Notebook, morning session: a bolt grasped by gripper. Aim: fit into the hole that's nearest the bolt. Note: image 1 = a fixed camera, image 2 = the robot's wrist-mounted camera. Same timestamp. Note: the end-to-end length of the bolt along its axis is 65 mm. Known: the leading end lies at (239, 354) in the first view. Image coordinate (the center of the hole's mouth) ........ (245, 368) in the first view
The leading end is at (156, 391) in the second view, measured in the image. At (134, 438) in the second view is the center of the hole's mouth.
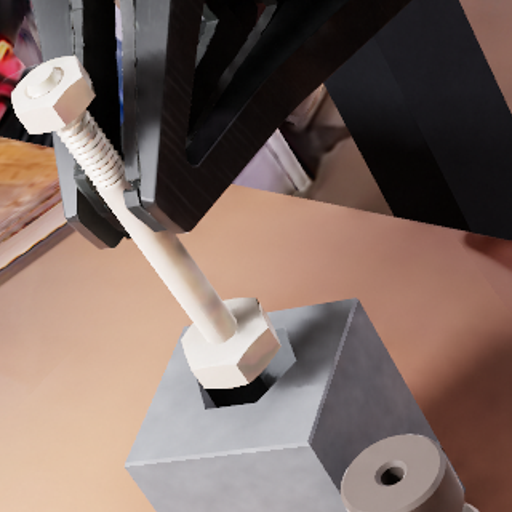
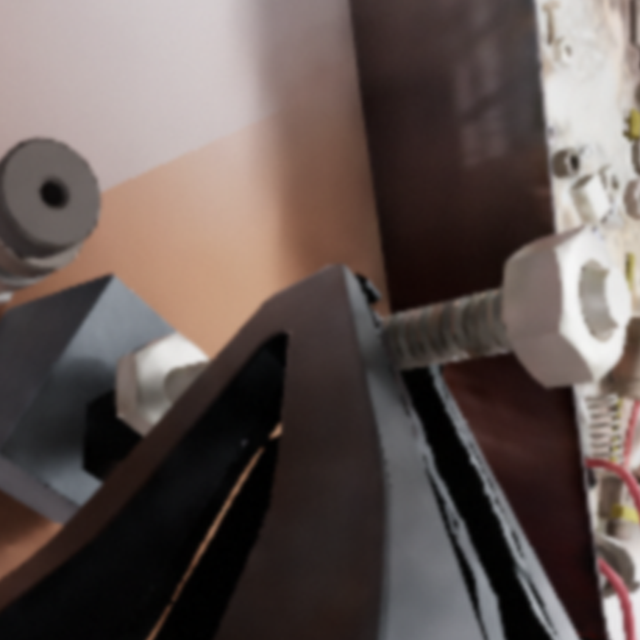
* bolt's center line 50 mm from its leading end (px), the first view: (91, 149)
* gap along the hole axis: 8.4 mm

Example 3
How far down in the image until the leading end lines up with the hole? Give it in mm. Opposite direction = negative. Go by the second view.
7.6

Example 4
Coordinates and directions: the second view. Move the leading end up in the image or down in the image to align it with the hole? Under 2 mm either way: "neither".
down
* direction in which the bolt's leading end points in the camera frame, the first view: [0.47, 0.67, 0.57]
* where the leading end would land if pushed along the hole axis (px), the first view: (260, 388)
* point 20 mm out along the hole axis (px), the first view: (193, 286)
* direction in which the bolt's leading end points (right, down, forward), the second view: [-0.60, 0.08, 0.80]

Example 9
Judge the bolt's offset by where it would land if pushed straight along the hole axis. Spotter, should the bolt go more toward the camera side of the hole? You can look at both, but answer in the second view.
No

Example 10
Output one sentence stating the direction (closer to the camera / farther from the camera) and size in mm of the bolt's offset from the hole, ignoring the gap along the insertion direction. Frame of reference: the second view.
The bolt is 1.1 mm closer to the camera.
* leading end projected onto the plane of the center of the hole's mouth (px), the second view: (130, 392)

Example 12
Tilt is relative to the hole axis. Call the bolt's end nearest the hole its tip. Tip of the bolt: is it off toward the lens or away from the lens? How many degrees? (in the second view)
Toward the lens, 2°
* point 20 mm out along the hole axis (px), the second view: (203, 444)

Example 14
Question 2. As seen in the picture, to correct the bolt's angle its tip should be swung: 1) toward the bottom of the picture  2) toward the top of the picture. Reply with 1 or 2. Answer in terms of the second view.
2

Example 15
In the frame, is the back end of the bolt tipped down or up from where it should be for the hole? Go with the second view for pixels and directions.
up
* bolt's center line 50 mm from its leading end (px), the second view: (441, 333)

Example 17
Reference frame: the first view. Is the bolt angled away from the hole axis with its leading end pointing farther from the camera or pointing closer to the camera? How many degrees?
farther, 6°

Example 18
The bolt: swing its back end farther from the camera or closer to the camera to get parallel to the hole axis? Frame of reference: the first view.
farther
